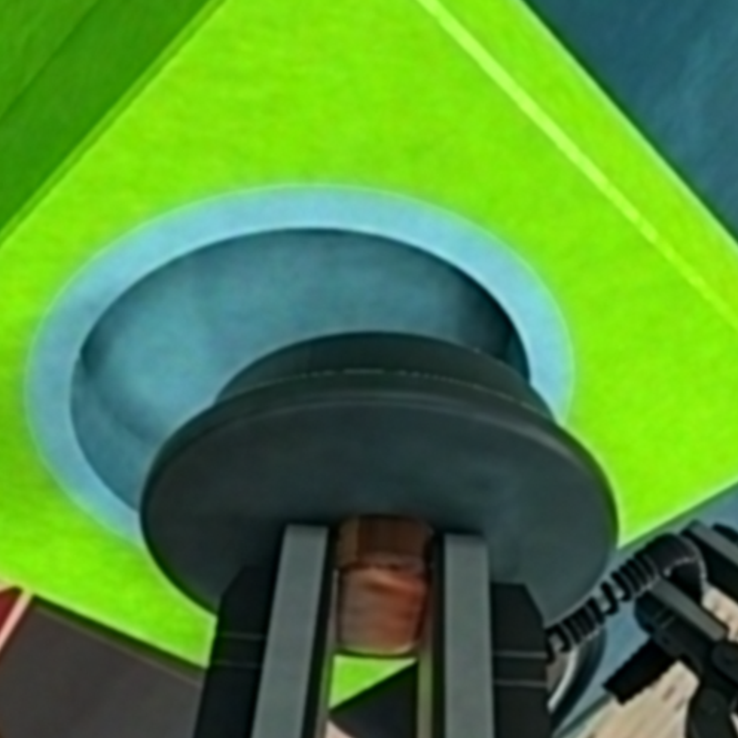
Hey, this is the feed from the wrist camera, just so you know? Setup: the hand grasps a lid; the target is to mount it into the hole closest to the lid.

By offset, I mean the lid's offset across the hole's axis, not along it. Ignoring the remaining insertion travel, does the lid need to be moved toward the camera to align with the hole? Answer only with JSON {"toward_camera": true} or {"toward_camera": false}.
{"toward_camera": true}

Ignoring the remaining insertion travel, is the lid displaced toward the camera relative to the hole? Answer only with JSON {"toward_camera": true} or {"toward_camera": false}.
{"toward_camera": false}

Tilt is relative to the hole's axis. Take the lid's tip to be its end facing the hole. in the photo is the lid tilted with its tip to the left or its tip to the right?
right

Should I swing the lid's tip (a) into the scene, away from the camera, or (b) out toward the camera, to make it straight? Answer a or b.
a

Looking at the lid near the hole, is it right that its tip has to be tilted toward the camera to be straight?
No
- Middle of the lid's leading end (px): (381, 454)
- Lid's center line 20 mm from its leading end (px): (374, 578)
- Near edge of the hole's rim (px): (277, 228)
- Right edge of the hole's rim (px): (530, 394)
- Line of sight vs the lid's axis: 52°
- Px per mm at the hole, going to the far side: 5.1
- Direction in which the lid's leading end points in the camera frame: [0.06, -0.85, 0.53]
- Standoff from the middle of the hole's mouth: 5 mm
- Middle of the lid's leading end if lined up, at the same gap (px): (305, 444)
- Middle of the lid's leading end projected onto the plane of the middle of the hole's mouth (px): (378, 427)
